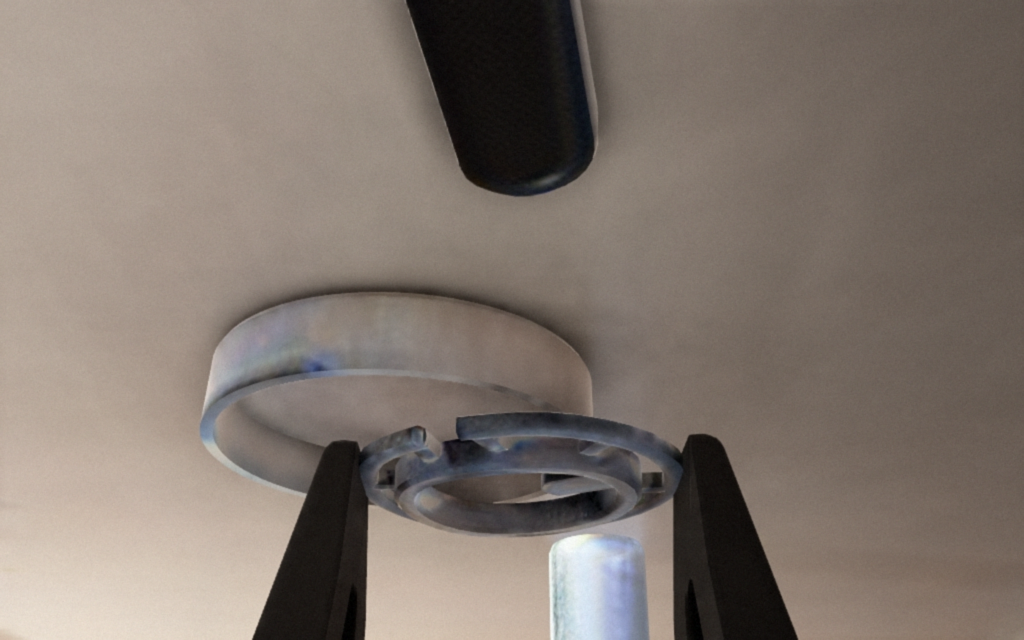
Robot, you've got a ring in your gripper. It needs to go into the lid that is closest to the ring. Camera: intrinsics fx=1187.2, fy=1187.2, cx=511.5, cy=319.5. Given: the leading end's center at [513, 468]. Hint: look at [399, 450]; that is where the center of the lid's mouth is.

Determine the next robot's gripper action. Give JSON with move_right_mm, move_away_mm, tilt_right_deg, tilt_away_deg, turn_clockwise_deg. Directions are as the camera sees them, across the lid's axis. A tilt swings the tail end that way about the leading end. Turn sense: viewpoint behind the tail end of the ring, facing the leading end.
{"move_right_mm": -13.8, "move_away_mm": 4.7, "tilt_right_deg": -1, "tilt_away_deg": -1, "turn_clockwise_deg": 0}
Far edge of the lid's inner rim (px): [403, 507]
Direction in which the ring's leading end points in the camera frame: [0.00, -0.90, 0.43]
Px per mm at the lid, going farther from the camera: 2.9
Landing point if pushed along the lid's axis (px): [514, 441]
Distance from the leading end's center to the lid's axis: 0.015 m
